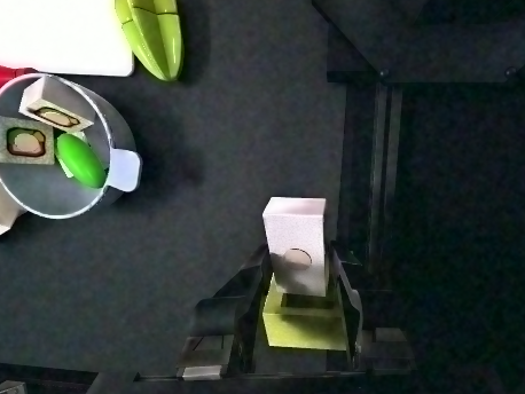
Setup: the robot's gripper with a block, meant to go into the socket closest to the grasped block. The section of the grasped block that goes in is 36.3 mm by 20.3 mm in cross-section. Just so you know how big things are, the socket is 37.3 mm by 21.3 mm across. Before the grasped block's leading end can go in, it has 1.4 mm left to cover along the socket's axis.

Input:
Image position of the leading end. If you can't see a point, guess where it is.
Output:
(303, 284)
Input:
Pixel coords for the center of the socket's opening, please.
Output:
(308, 296)
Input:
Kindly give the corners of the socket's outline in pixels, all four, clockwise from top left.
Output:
(284, 283), (334, 285), (333, 309), (280, 307)
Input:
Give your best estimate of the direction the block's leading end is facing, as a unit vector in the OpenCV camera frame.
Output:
[0.07, 0.82, 0.57]
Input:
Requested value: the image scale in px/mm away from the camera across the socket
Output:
1.1
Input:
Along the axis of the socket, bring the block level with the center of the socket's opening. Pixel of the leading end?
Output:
(303, 285)
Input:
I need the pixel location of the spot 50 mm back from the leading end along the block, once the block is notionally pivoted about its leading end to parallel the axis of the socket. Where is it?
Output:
(299, 231)
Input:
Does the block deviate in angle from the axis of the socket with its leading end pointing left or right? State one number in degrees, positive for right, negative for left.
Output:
1
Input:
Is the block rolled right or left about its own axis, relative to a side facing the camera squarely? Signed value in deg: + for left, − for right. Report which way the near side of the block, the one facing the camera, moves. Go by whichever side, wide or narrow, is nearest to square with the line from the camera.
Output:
15
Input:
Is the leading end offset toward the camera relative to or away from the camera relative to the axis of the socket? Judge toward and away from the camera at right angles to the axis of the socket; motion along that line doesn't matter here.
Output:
away
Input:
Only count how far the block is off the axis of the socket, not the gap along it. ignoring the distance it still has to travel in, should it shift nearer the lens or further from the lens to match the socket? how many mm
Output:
nearer the lens, 10.0 mm
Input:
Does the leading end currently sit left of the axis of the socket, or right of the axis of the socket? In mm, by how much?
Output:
left, 2.6 mm
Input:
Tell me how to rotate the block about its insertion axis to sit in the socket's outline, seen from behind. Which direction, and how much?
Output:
Counterclockwise, 4 degrees
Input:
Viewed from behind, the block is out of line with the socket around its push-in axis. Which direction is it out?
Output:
Clockwise
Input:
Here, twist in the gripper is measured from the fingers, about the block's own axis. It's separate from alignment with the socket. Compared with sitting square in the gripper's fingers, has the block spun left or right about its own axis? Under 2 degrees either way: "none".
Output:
left
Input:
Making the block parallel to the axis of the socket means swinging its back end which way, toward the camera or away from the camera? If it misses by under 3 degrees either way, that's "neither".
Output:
neither
